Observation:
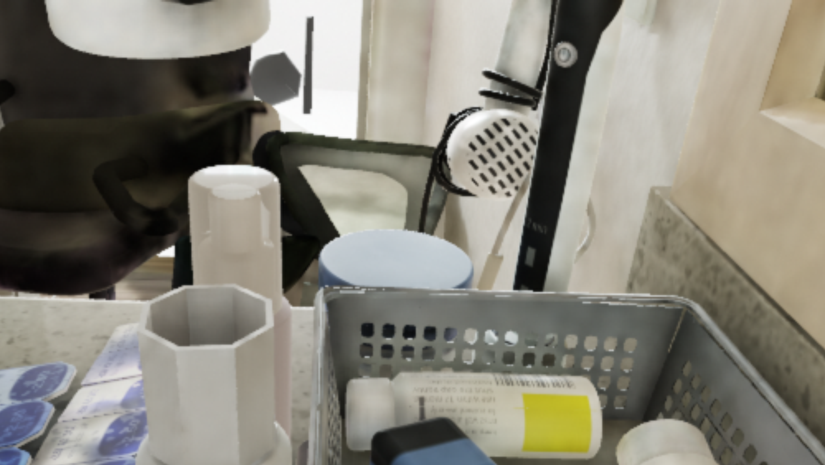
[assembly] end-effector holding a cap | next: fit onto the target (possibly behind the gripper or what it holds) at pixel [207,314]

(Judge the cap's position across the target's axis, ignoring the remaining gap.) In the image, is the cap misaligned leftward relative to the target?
Yes
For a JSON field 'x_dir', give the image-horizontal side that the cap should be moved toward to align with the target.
right
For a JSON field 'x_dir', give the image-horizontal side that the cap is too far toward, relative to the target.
left
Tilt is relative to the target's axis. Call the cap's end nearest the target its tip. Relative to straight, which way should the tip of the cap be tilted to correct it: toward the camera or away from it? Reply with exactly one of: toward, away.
toward
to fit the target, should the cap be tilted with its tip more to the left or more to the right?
left
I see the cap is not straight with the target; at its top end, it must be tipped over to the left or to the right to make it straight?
It must be tipped to the right.
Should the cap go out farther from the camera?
Yes
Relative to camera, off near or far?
Near
